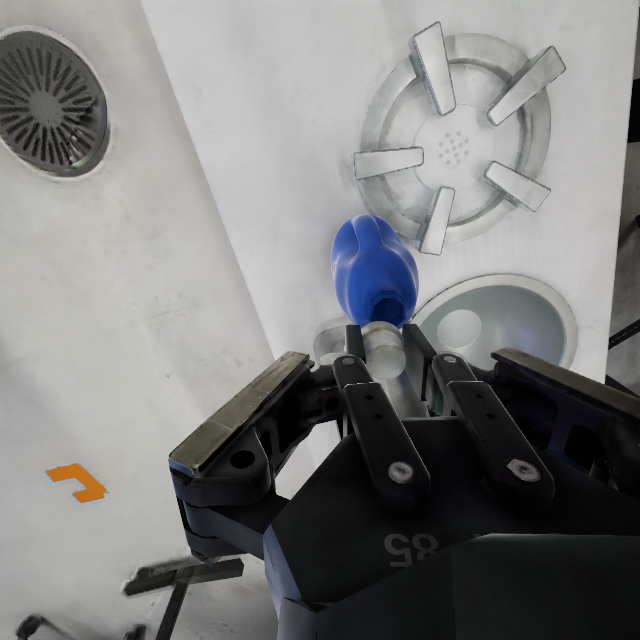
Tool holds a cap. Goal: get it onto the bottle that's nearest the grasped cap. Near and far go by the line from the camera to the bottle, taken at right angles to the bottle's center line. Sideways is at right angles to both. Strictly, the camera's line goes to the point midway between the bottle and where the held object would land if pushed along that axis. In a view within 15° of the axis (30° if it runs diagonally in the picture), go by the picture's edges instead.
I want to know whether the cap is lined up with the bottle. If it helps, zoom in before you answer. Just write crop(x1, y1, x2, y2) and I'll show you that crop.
crop(320, 290, 440, 410)
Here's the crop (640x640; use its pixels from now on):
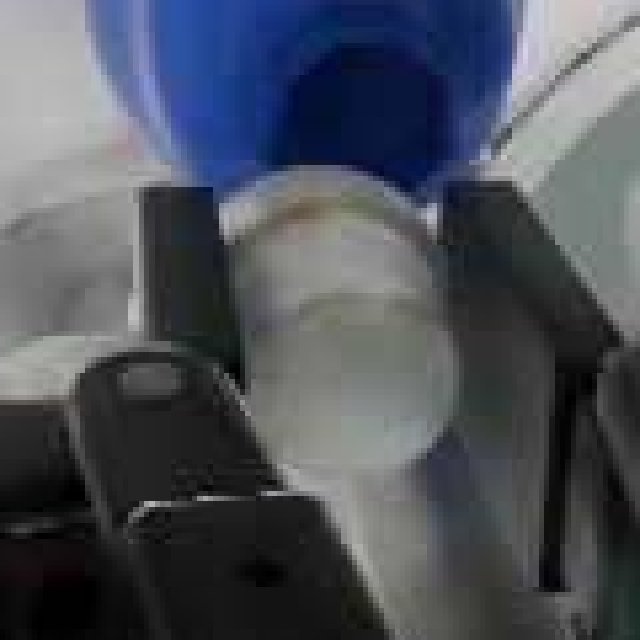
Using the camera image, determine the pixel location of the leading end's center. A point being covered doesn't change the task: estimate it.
(312, 279)
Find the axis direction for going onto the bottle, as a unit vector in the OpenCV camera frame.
[0.01, -0.41, 0.91]
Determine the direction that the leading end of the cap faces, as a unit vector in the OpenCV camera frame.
[0.02, -0.34, 0.94]
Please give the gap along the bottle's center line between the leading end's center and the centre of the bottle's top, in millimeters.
3.4
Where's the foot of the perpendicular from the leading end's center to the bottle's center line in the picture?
(372, 133)
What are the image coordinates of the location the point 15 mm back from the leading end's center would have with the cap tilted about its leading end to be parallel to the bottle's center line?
(337, 356)
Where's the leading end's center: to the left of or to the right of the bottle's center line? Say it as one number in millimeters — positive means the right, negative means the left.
-10.4
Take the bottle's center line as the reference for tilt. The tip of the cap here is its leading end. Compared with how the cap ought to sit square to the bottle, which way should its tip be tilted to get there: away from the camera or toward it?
Toward it
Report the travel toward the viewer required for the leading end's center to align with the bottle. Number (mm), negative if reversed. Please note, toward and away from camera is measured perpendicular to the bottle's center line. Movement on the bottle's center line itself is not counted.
12.8
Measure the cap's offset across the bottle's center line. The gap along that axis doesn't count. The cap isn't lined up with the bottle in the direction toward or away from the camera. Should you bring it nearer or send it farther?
Nearer
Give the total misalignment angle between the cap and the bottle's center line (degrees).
4.5
